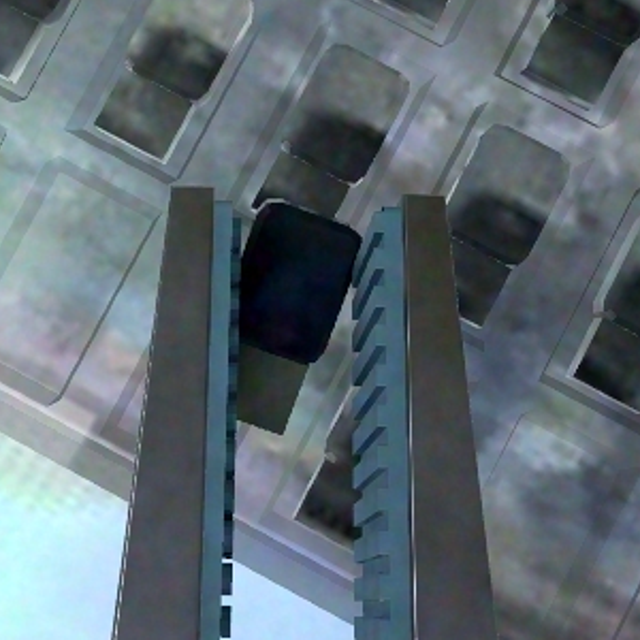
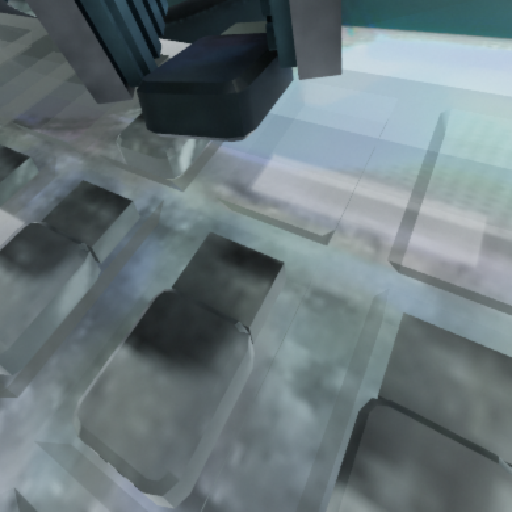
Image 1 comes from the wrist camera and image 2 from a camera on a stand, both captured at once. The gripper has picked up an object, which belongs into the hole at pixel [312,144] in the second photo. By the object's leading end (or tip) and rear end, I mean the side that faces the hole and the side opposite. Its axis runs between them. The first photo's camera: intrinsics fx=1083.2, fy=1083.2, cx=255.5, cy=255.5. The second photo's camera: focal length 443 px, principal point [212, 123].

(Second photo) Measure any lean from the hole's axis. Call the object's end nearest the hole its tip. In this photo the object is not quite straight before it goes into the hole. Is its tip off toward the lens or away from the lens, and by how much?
Toward the lens, 13°
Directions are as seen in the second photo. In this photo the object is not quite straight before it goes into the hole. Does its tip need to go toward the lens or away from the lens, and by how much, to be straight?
Away from the lens, 13°
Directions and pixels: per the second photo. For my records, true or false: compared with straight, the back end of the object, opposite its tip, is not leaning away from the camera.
False
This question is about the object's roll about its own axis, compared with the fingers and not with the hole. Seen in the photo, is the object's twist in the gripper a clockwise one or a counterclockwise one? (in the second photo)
It's a clockwise twist.
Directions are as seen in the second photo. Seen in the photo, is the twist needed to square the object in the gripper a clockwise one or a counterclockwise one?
It's a counterclockwise twist.
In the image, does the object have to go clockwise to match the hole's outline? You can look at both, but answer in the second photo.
Yes.
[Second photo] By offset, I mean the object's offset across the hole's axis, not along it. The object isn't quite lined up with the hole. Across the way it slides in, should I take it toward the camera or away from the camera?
away
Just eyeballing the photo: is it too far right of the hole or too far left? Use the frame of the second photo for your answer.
It's too far left.
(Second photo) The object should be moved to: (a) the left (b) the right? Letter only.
b
